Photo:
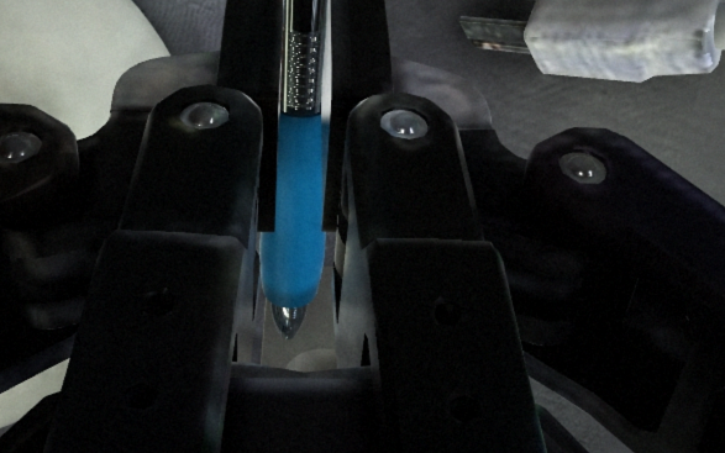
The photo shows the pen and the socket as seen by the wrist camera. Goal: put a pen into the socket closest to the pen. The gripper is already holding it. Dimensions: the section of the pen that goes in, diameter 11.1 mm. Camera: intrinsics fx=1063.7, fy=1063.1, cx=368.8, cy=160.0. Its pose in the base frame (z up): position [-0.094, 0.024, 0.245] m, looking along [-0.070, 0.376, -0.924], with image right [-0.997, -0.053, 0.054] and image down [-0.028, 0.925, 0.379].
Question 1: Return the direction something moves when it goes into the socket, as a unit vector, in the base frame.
[0.00, 0.98, -0.22]

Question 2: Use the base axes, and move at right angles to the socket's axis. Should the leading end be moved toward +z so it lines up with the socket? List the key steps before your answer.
Move to the right ≈ 7.0 mm, along [-1.00, 0.00, 0.02]
Move further from the camera ≈ -5.1 mm, along [-0.02, -0.22, -0.98]
z: 7.0 × 0.02 + -5.1 × -0.98 = 5.1 mm
Answer: Yes

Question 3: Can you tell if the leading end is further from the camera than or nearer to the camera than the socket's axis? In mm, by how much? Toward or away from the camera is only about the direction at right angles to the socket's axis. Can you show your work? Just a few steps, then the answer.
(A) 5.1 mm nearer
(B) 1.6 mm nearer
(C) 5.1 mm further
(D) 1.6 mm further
Leading end at x=287, y=333, socket at x=324, y=377
Gap along the axis ≈ 5.9 mm
Pushed straight in, it lands at x=287, y=356
Its miss has a component of 20.1 px further from the camera
Scale that way ≈ 3.96 px/mm
Offset = 20.1 / 3.96 = 5.1 mm
Answer: C

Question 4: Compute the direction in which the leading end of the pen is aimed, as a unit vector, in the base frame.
[0.01, 0.95, -0.31]

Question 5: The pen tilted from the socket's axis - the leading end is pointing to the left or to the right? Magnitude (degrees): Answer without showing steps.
Left, 1°
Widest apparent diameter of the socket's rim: 82 px
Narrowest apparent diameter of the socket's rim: 60 px
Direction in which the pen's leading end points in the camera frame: [-0.08, 0.76, 0.64]
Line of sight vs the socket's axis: 44°
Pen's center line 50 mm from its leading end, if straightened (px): x=294, y=100
